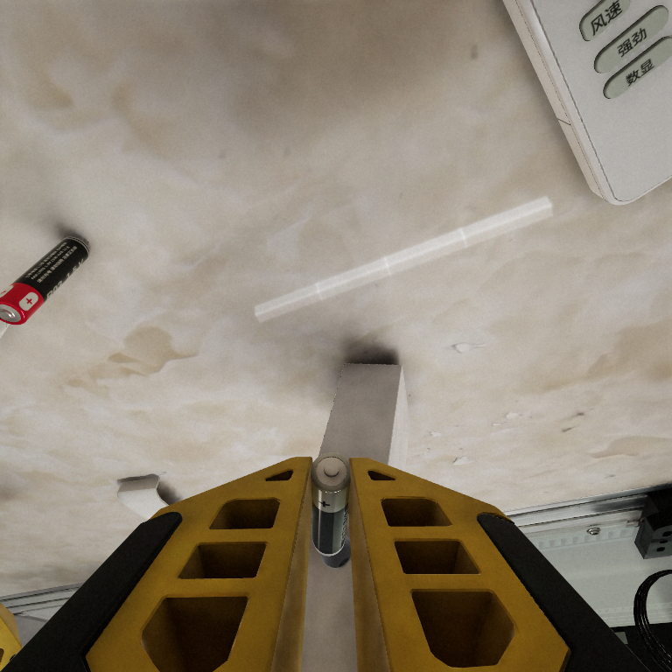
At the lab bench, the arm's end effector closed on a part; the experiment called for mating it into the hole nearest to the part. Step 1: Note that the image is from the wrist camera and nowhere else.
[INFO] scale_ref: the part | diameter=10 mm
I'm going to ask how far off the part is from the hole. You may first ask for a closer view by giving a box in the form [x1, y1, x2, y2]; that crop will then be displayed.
[260, 460, 400, 600]
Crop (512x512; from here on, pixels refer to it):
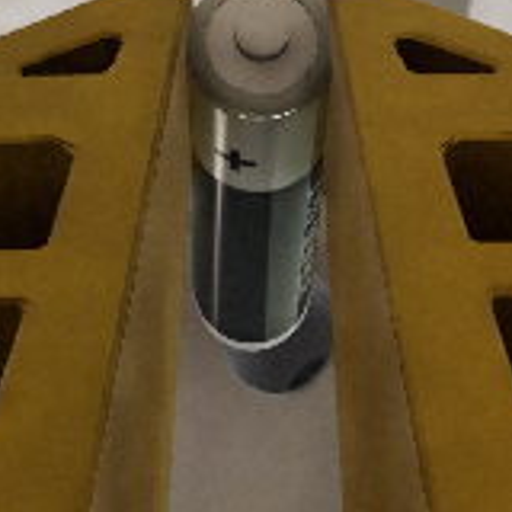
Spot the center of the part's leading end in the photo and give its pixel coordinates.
[252, 289]
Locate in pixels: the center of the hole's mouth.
[279, 328]
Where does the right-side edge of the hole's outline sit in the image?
[335, 324]
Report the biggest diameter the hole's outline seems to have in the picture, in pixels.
127
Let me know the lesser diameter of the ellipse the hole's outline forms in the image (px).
110
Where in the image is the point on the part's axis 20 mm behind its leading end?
[255, 190]
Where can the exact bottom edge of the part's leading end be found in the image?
[251, 354]
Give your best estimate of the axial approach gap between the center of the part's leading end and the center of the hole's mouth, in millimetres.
16
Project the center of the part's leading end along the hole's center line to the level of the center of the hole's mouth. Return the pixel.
[291, 351]
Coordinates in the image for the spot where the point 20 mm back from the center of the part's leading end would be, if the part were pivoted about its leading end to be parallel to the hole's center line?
[192, 194]
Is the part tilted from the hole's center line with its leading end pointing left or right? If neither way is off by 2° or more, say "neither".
Left
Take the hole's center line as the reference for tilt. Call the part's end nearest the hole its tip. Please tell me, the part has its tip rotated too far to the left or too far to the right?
Too far to the left.
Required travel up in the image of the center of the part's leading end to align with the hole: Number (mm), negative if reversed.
2
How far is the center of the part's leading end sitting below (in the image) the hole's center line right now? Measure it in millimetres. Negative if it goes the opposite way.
2
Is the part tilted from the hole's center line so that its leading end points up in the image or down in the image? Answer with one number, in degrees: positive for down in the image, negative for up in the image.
0
